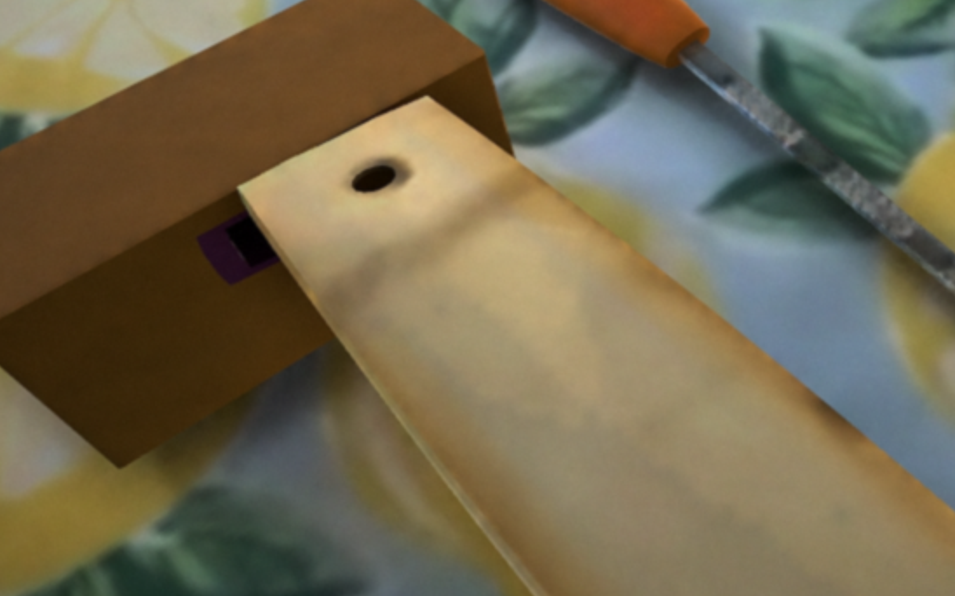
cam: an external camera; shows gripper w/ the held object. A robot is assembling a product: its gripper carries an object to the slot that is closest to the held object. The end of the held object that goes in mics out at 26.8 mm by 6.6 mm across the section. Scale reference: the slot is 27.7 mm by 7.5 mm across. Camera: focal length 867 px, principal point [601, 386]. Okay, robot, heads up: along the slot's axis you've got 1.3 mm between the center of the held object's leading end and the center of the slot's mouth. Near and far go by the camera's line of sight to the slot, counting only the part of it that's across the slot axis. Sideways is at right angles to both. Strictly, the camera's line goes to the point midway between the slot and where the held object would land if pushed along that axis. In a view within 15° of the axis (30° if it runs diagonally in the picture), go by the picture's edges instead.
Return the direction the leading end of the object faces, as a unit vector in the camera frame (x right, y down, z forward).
[-0.58, -0.54, 0.61]
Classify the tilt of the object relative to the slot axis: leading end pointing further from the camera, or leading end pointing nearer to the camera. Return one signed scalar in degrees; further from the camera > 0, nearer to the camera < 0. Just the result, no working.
+4
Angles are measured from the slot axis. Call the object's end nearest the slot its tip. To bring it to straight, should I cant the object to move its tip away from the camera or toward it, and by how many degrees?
Tip toward the camera, 4°
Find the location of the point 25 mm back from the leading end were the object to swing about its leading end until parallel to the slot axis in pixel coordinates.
[432, 261]
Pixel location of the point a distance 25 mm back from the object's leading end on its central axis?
[427, 247]
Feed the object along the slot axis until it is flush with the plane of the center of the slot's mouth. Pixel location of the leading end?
[331, 154]
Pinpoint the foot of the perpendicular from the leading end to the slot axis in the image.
[337, 202]
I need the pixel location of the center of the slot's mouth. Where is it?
[333, 198]
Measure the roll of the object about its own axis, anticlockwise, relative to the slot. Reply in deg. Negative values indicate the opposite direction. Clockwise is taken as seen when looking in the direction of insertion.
-3
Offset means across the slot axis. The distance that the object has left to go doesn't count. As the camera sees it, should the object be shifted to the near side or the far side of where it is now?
the far side
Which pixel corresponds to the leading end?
[335, 159]
